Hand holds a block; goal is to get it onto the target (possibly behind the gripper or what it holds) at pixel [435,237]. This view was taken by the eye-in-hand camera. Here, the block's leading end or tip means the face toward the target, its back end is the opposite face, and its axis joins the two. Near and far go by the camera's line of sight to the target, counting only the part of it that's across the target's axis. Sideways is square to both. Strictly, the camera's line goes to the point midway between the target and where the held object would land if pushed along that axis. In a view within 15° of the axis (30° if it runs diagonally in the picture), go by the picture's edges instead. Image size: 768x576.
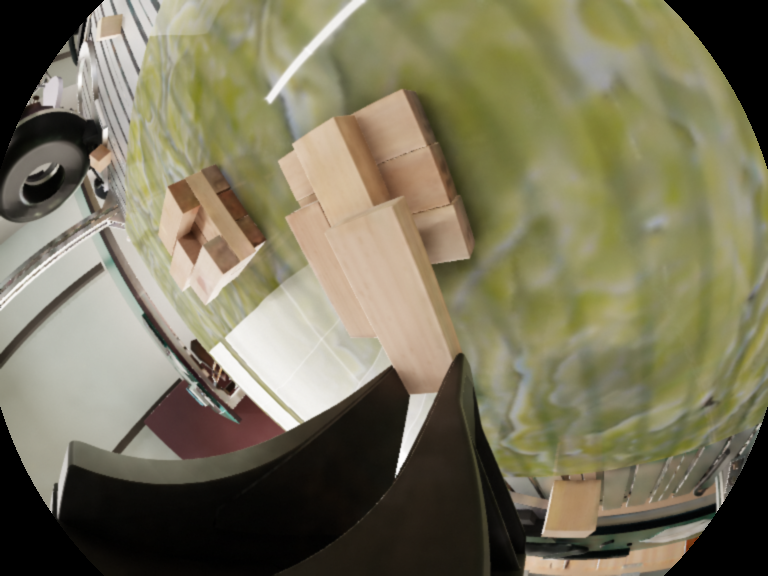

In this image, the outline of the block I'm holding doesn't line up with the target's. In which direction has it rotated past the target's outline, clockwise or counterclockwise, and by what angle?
Counterclockwise, 1.8°.
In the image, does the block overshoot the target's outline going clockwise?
No.
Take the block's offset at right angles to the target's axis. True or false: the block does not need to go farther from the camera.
True
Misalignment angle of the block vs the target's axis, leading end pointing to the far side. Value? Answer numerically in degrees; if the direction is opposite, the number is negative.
8.6
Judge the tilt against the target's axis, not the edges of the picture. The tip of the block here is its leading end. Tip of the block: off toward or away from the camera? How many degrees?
Away, 8.6°
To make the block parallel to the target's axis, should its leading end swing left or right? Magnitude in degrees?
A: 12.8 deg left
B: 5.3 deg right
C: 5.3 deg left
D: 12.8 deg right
B
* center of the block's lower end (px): (411, 299)
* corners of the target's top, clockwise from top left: (398, 217), (454, 203), (471, 259), (418, 267)
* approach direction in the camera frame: [0.42, -0.55, 0.72]
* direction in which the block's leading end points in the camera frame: [0.29, -0.50, 0.82]
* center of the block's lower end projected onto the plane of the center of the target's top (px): (431, 267)
